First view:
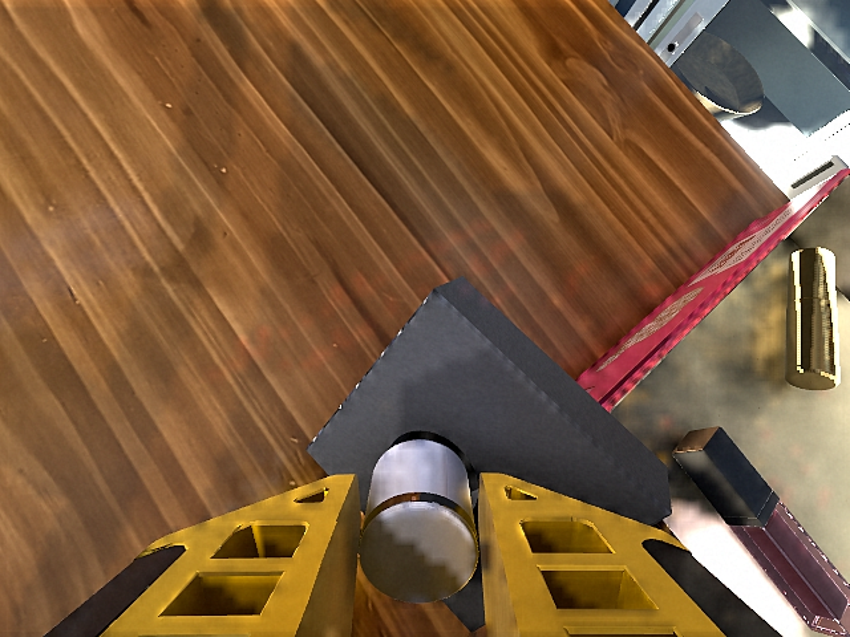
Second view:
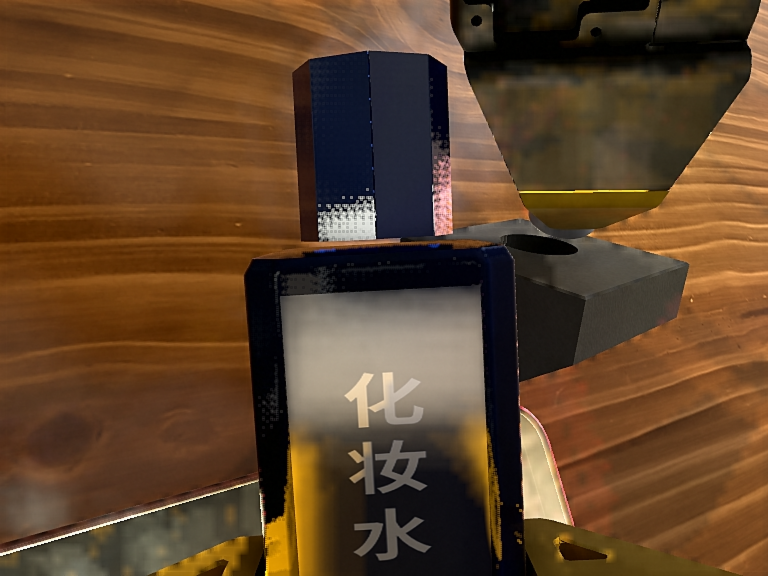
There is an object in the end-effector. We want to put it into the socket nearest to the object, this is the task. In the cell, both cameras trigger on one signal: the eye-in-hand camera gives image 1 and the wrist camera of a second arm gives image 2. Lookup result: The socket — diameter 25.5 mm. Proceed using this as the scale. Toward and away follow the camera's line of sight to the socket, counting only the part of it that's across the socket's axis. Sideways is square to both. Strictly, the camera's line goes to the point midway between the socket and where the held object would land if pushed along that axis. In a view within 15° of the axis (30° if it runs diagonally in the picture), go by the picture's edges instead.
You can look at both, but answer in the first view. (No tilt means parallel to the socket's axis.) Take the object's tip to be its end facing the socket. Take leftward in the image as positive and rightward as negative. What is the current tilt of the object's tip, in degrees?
22°
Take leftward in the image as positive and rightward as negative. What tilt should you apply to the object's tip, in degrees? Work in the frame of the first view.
-22°
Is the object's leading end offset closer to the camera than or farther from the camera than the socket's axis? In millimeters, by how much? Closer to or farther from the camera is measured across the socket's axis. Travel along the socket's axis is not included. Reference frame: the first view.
5.9 mm closer
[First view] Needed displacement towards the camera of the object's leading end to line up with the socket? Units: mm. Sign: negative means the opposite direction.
-5.9
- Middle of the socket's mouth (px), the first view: (430, 477)
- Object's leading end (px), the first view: (420, 480)
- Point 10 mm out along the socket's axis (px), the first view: (412, 501)
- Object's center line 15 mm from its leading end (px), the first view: (419, 528)
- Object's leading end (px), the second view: (562, 219)
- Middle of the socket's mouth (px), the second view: (538, 244)
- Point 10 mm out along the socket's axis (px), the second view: (543, 214)
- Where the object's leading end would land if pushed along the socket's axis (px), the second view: (556, 247)
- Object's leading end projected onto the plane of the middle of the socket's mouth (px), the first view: (436, 458)
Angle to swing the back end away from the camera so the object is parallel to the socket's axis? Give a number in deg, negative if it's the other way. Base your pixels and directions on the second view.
25
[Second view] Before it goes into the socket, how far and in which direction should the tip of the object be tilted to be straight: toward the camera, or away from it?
25° toward the camera
